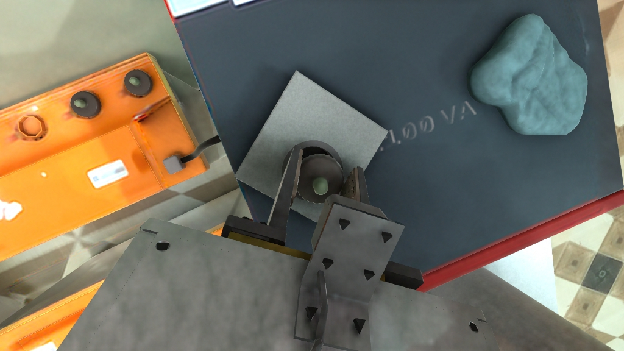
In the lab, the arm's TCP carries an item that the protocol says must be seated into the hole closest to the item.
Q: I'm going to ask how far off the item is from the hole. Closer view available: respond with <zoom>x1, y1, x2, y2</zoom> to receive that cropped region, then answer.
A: <zoom>270, 120, 380, 230</zoom>
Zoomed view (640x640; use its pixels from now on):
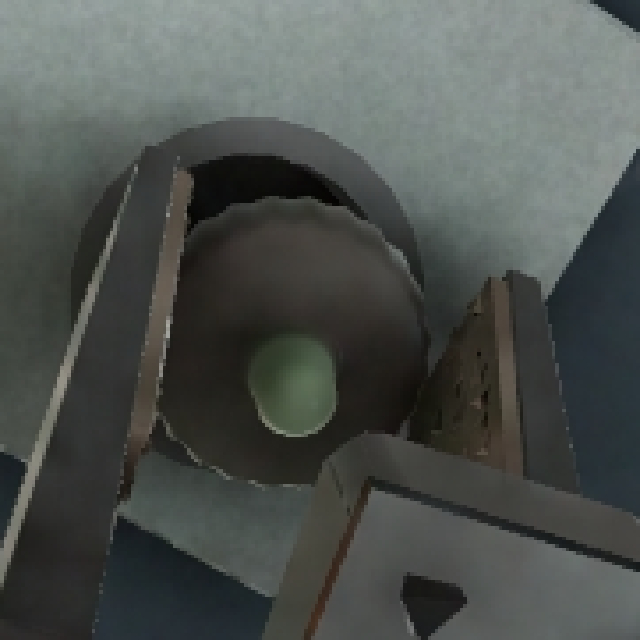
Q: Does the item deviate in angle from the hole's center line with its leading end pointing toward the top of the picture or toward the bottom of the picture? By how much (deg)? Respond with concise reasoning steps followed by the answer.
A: Leading end at [282, 331]
20 mm back along its center line: [295, 392]
If it were straight, that would be at [311, 359]
The difference has a component of 33.3 px toward the bottom of the picture
At about 8.69 px/mm, that's 33.3 / 8.69 = 3.8 mm
Its back end leans asin(3.8 / 20) = 11° that way, so its leading end points toward the top of the picture
Final answer: Up, 11°
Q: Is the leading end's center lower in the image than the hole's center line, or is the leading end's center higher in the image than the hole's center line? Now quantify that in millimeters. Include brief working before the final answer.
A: Leading end at [282, 331], hole at [249, 299]
Gap along the axis ≈ 4.7 mm
Pushed straight in, it lands at [276, 326]
Its miss has a component of 27.7 px toward the bottom of the picture
Scale that way ≈ 7.8 px/mm
Offset = 27.7 / 7.8 = 3.6 mm
Final answer: Lower, 3.6 mm
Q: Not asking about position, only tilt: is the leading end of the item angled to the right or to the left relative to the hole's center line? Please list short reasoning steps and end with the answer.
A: Leading end at [282, 331]
20 mm back along its center line: [295, 392]
If it were straight, that would be at [311, 359]
The difference has a component of 15.4 px to the left
At about 8.65 px/mm, that's 15.4 / 8.65 = 1.8 mm
Its back end leans asin(1.8 / 20) = 5° that way, so its leading end points to the right
Final answer: Right
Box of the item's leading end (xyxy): [139, 193, 424, 463]
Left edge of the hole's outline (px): [104, 302]
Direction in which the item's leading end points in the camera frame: [-0.05, -0.34, 0.94]
